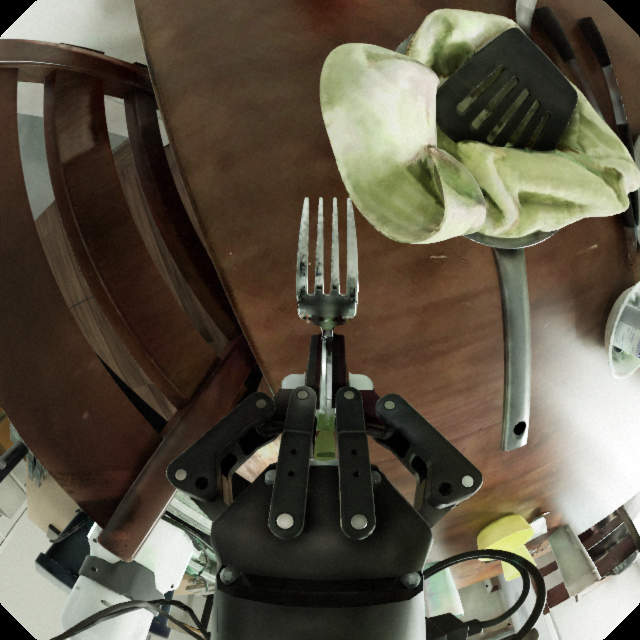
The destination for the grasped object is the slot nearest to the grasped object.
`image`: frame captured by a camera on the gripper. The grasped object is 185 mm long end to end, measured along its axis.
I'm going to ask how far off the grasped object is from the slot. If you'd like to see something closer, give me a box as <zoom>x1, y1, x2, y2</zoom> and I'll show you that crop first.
<zoom>260, 310, 420, 470</zoom>
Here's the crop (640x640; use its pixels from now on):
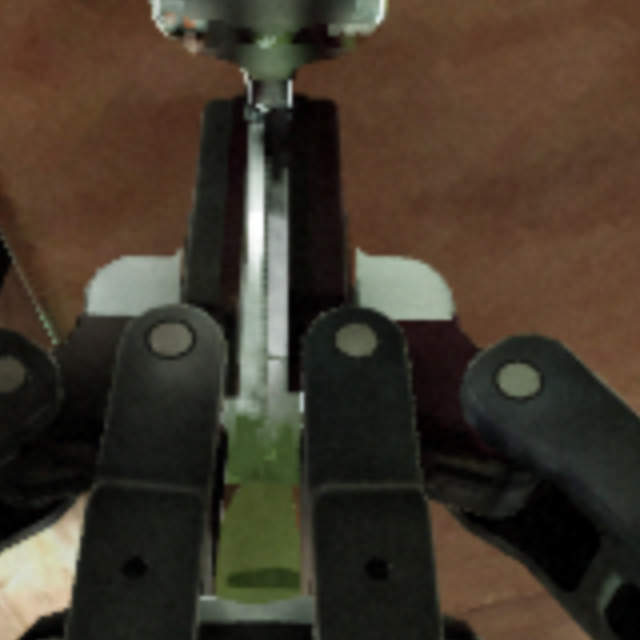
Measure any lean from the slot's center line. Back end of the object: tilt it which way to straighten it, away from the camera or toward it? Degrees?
Away from the camera, 22°
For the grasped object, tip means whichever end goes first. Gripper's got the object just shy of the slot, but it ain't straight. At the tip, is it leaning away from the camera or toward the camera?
Away
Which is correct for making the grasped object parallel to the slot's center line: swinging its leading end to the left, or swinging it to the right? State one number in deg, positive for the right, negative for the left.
0
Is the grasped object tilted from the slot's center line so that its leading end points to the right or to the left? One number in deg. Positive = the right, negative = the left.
0
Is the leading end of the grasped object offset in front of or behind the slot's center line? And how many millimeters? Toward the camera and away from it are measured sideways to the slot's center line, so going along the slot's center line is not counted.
Behind, 1.9 mm
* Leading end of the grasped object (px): (261, 481)
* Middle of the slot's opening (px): (276, 577)
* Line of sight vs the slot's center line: 43°
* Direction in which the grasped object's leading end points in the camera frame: [0.01, 0.74, 0.68]
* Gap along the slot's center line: 27.8 mm
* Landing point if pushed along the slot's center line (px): (258, 571)
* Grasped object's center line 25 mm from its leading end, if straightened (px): (265, 387)
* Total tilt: 22°
